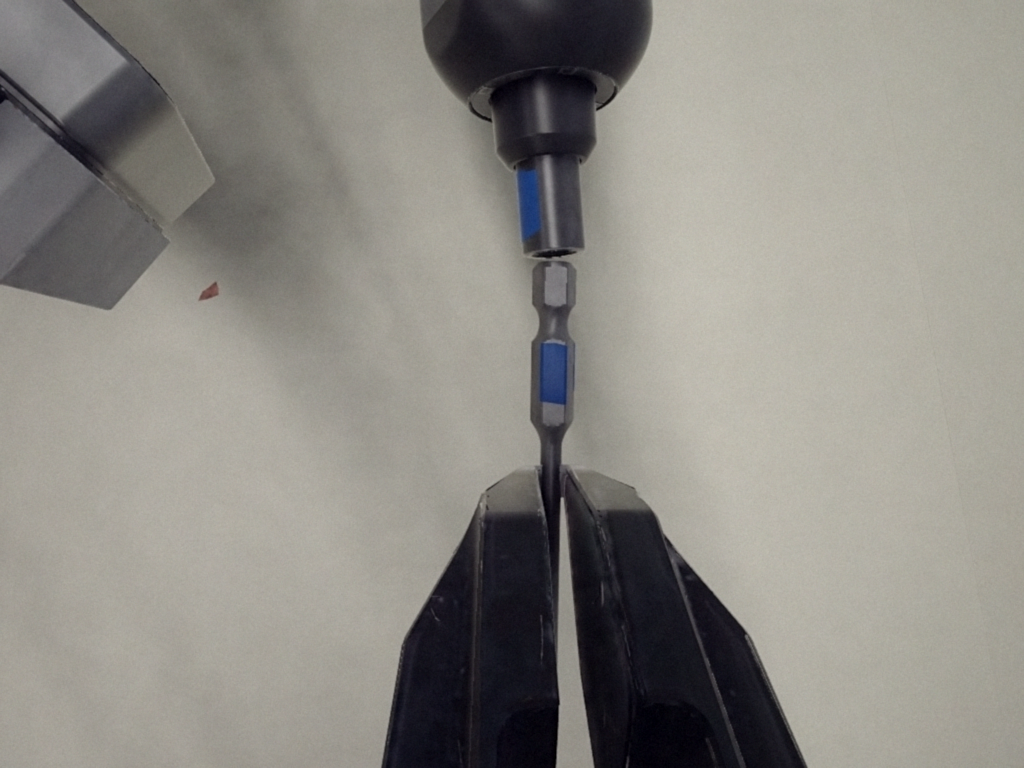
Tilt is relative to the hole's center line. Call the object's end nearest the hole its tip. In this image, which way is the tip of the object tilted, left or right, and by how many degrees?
Right, 5 degrees

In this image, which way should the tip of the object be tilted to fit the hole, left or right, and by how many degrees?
Left, 5 degrees

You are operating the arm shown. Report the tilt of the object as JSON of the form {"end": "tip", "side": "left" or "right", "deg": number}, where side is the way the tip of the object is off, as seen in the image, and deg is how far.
{"end": "tip", "side": "right", "deg": 5}
